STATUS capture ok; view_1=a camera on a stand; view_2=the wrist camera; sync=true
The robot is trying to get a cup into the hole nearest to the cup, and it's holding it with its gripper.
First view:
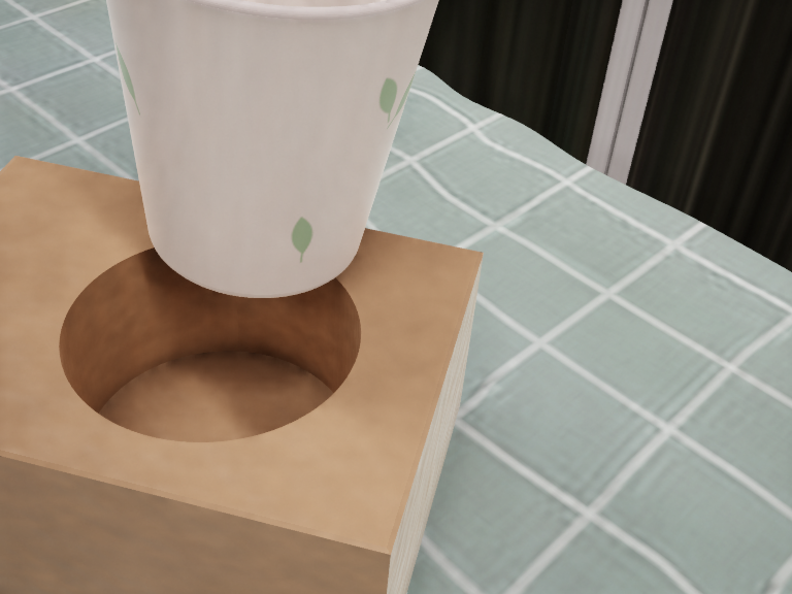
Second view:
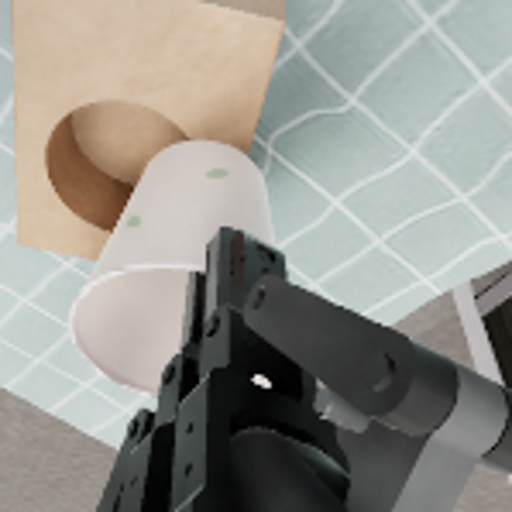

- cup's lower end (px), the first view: (255, 233)
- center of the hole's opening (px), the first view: (213, 329)
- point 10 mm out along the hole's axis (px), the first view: (210, 295)
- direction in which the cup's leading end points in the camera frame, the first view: [-0.14, 0.74, 0.65]
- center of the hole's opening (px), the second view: (124, 174)
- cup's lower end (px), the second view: (204, 189)
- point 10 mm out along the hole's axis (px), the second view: (119, 187)
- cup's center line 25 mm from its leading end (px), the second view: (197, 231)
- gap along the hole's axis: 2 mm
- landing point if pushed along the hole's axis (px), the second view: (204, 187)
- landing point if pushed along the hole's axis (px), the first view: (255, 238)
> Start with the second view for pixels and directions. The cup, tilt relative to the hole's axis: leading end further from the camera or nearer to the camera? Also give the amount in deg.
4 degrees nearer
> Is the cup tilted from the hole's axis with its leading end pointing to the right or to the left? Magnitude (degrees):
1 degree left
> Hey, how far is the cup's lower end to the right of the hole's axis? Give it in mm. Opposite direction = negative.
33
